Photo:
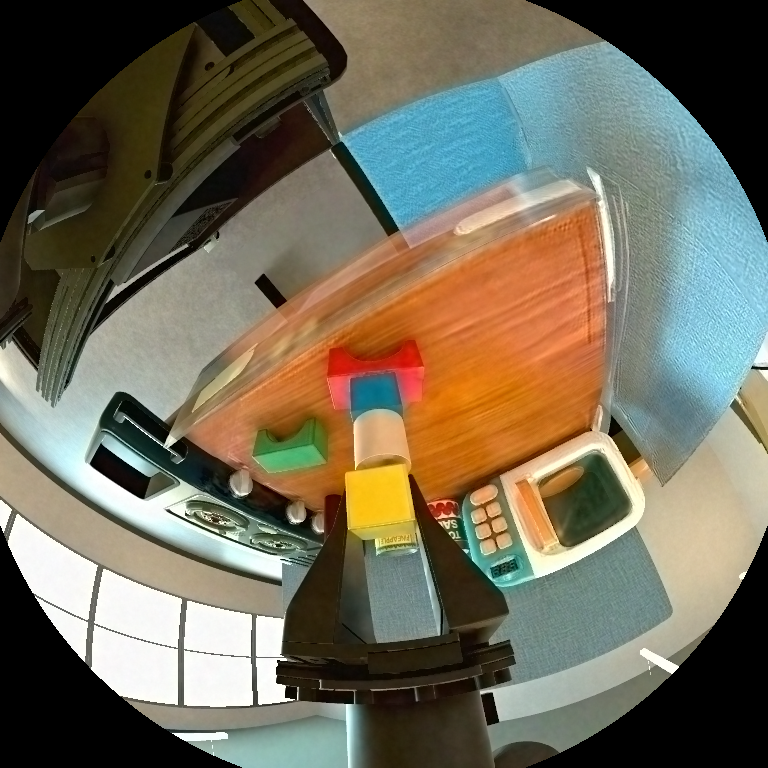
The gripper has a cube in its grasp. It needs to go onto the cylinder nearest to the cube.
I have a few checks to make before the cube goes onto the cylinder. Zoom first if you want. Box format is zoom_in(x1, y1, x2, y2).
zoom_in(310, 430, 450, 570)
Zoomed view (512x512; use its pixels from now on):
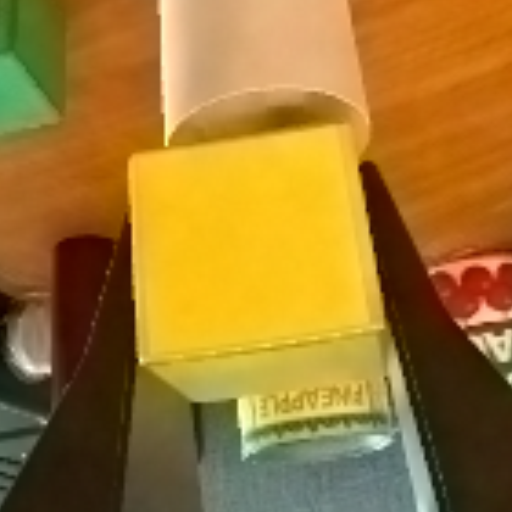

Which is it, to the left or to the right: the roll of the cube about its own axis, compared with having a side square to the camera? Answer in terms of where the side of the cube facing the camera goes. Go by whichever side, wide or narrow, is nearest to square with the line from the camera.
Left

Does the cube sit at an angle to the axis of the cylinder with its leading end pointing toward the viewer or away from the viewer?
Toward

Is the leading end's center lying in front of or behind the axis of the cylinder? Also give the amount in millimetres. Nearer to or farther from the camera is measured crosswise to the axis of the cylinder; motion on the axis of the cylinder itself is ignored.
3 mm behind

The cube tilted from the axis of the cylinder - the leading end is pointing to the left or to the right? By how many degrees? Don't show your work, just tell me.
0.9° left
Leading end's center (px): (255,176)
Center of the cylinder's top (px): (269,146)
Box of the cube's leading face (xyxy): [124, 113, 364, 226]
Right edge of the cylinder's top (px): (372,134)
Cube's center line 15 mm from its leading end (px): (267,278)
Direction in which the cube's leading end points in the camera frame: [-0.12, -0.74, 0.66]
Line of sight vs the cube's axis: 67.6°
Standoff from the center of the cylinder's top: 3 mm
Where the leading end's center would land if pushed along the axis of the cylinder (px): (253,157)
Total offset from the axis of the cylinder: 4 mm
